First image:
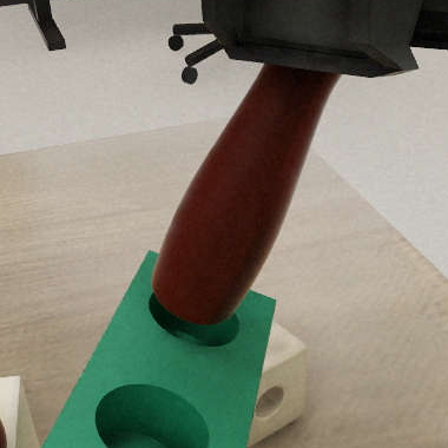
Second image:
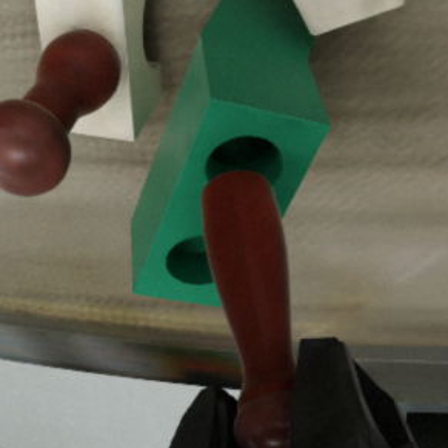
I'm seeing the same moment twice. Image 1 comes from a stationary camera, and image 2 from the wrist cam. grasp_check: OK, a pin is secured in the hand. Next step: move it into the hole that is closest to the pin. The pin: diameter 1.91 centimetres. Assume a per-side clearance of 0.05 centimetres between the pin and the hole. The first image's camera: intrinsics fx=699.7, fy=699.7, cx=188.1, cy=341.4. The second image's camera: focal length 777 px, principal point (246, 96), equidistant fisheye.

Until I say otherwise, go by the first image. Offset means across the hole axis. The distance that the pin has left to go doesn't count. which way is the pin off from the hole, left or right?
left

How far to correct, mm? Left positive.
-1.9 mm

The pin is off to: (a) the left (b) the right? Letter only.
a

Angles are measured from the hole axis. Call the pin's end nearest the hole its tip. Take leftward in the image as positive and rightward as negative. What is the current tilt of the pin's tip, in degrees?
4°

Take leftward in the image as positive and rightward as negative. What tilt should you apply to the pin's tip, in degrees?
-4°

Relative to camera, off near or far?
Near

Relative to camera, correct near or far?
Far

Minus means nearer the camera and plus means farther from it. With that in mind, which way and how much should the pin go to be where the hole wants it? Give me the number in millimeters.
+3.3 mm

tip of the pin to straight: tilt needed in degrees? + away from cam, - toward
-6°
